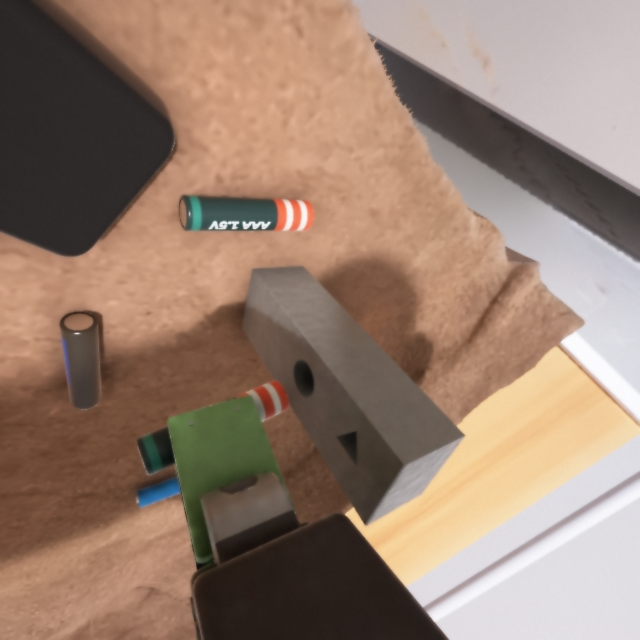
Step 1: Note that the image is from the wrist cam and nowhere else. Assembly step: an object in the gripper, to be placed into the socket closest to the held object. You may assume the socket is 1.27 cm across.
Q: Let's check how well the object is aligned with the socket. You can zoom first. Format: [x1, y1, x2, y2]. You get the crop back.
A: [240, 340, 340, 440]
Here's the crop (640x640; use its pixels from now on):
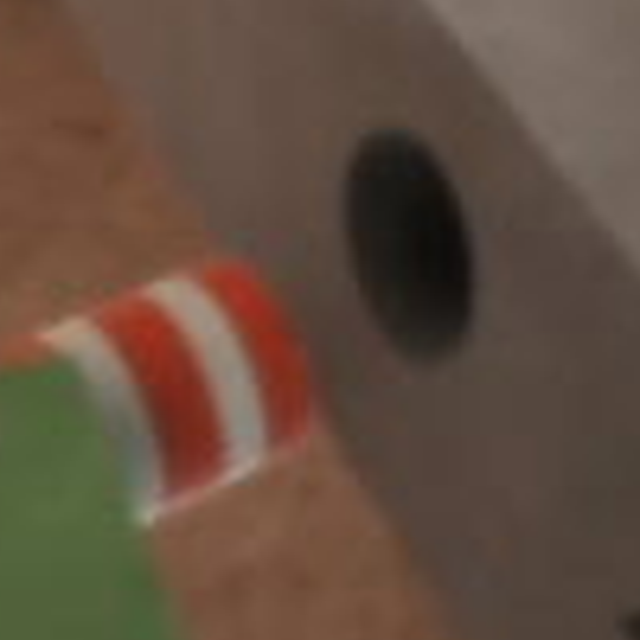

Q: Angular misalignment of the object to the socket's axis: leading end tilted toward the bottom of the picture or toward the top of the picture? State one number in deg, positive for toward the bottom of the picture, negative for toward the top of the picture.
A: -8.7

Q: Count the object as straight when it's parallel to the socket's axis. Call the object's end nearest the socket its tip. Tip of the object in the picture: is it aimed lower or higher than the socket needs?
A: higher

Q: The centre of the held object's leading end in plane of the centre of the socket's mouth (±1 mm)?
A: No

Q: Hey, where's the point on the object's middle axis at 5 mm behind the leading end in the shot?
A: (195, 381)

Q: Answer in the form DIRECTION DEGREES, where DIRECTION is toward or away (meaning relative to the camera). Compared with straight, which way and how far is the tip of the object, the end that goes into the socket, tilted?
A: toward 3.5

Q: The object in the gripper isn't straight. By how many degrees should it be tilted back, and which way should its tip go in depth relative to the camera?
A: 3.5°, tip away from the camera

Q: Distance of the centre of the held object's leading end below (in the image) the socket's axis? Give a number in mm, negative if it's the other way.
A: 3.1

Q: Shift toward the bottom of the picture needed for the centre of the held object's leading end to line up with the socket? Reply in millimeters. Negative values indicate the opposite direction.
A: -3.1

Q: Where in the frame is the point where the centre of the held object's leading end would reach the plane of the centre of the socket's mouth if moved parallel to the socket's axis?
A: (392, 313)

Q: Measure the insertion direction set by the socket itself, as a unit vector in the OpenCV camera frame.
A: [0.82, -0.12, 0.55]

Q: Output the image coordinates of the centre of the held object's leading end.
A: (281, 343)

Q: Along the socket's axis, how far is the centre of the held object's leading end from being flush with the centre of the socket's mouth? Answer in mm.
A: 6.7 mm

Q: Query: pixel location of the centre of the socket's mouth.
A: (406, 247)

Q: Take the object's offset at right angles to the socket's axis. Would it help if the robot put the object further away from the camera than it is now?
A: No

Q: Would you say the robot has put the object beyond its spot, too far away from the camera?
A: Yes

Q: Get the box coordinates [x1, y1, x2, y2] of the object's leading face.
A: [230, 249, 334, 436]
